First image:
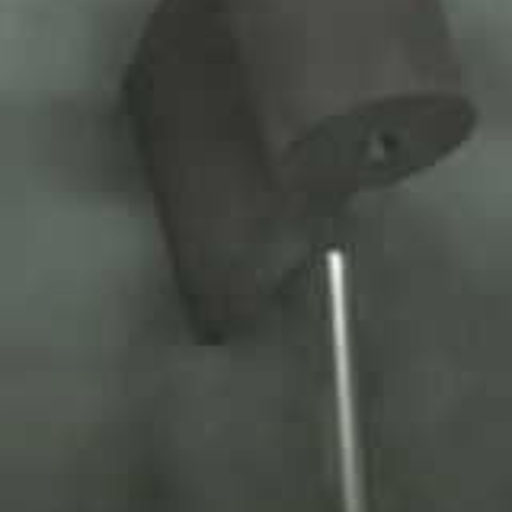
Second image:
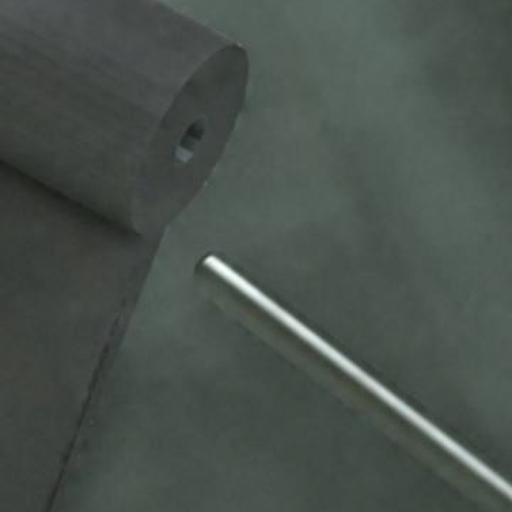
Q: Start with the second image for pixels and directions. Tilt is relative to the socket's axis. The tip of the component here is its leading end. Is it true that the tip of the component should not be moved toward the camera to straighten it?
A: No
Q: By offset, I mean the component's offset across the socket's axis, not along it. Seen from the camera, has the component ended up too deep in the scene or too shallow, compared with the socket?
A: Too deep
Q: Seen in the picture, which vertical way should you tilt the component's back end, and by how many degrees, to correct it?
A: Up, 7°
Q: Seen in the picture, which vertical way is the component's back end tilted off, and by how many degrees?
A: Down, 7°
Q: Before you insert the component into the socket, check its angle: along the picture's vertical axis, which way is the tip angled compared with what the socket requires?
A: Up
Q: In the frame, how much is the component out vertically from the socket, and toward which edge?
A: 10.7 mm, toward the bottom edge
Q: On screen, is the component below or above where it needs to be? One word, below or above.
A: below
